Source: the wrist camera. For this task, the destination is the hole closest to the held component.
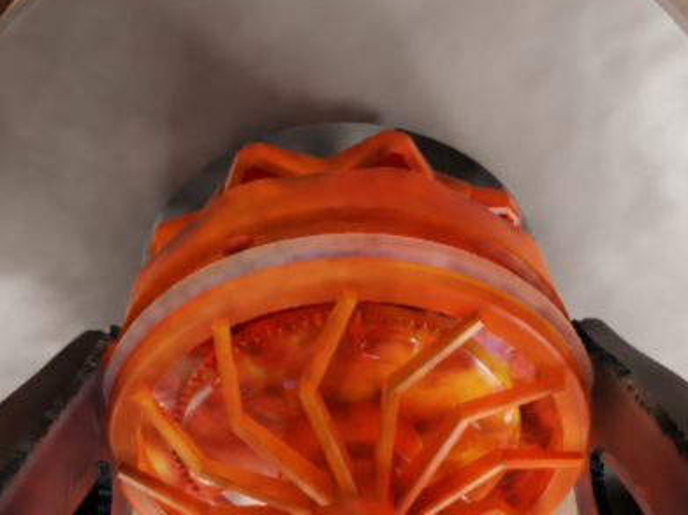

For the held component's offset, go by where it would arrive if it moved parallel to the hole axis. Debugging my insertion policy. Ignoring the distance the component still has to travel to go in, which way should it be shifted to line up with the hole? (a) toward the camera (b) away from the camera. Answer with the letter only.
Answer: b
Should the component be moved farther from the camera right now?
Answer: Yes
